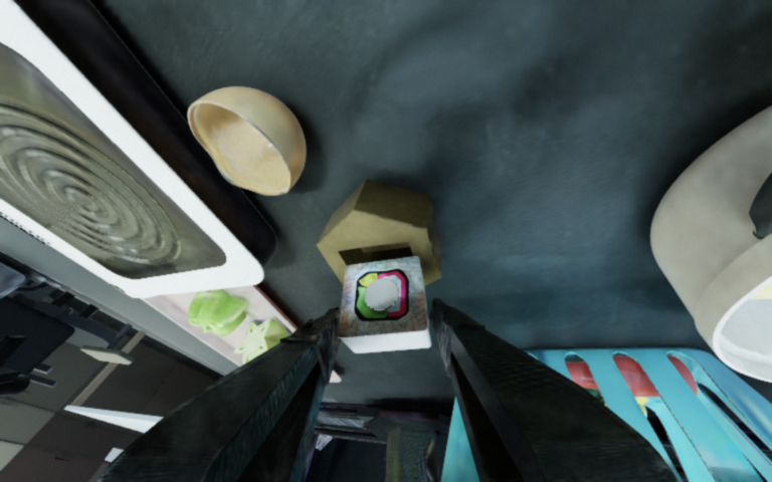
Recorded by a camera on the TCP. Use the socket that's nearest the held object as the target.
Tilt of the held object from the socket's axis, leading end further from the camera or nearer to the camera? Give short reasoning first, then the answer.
If it were straight, the held object would be seen about 50° from end-on
It's seen about 56° from end-on
Its tail end leans 56 - 50 = 6° further from the camera, so its leading end points nearer to the camera
So: Nearer

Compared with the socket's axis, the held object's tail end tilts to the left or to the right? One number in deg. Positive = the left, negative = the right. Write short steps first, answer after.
Leading end at [386, 272]
30 mm back along its center line: [386, 328]
If it were straight, that would be at [374, 324]
The difference has a component of 12.9 px to the right
At about 2.28 px/mm, that's 12.9 / 2.28 = 5.7 mm
Its tail end leans asin(5.7 / 30) = 11° that way, so its leading end points to the left
So: -11

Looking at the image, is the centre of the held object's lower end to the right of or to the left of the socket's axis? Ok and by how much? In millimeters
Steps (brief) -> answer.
Leading end at [386, 272], socket at [378, 262]
Gap along the axis ≈ 4.1 mm
Pushed straight in, it lands at [387, 266]
Its miss has a component of 9.3 px to the right
Scale that way ≈ 1.88 px/mm
Offset = 9.3 / 1.88 = 4.9 mm
So: Right, 4.9 mm

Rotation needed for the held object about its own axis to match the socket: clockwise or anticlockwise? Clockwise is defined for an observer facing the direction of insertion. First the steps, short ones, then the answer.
Across its leading end, its midline runs from [352, 276] to [421, 267]
Matched to the socket, that would run from [353, 278] to [420, 265]
So it's rolled about 7° clockwise
So: Anticlockwise

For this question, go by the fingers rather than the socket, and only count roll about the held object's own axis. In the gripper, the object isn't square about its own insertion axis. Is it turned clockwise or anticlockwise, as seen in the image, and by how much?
anticlockwise, 8°

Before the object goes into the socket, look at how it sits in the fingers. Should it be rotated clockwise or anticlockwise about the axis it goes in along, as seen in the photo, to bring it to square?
It should be rotated clockwise.

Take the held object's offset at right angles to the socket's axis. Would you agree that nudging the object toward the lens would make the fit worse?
No

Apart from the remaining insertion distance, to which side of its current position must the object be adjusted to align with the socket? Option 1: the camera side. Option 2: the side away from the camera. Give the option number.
1

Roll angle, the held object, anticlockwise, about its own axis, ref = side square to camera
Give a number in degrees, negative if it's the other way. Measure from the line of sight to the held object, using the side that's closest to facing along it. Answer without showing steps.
12
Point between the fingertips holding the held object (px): [386, 310]
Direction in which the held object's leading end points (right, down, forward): [-0.01, -0.76, 0.65]
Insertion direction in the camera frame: [0.16, -0.67, 0.72]
